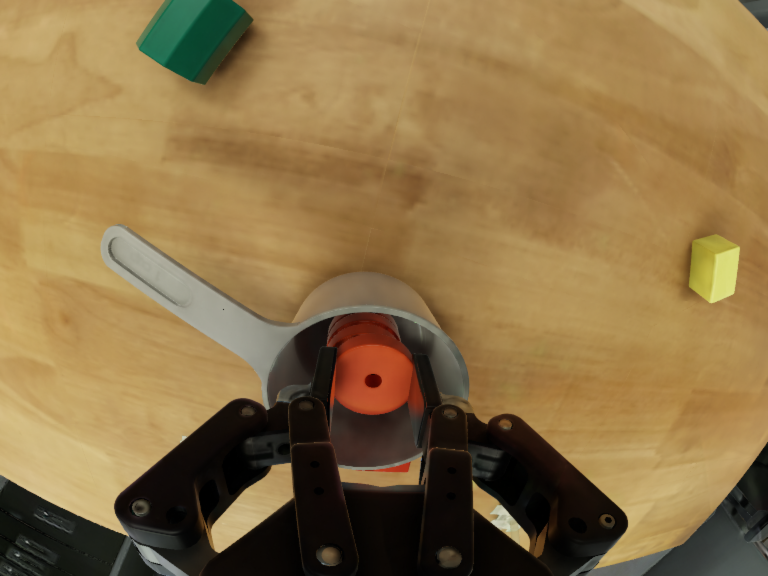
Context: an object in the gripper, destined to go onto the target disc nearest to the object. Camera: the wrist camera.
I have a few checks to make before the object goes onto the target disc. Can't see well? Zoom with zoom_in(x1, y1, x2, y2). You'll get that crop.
zoom_in(290, 250, 490, 450)
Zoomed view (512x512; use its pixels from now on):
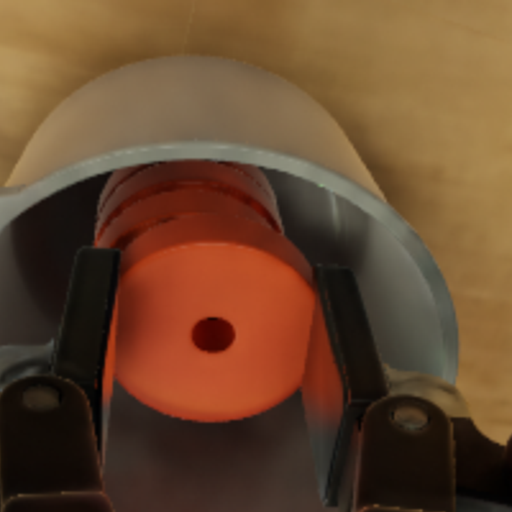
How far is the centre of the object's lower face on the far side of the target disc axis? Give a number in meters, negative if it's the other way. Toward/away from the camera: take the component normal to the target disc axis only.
-0.0046
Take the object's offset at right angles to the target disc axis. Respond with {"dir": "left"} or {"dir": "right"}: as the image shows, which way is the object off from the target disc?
{"dir": "right"}
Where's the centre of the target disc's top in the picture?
[190, 303]
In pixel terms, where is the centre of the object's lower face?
[211, 304]
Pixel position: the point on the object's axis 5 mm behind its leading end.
[211, 321]
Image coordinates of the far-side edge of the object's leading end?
[214, 388]
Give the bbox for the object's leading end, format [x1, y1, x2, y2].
[103, 211, 318, 387]
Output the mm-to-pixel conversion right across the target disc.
5.5
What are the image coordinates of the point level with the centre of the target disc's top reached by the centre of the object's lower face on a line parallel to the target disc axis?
[210, 281]
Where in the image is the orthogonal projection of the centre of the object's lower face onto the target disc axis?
[191, 327]
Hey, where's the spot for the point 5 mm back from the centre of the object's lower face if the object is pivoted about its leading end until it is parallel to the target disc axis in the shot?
[212, 321]
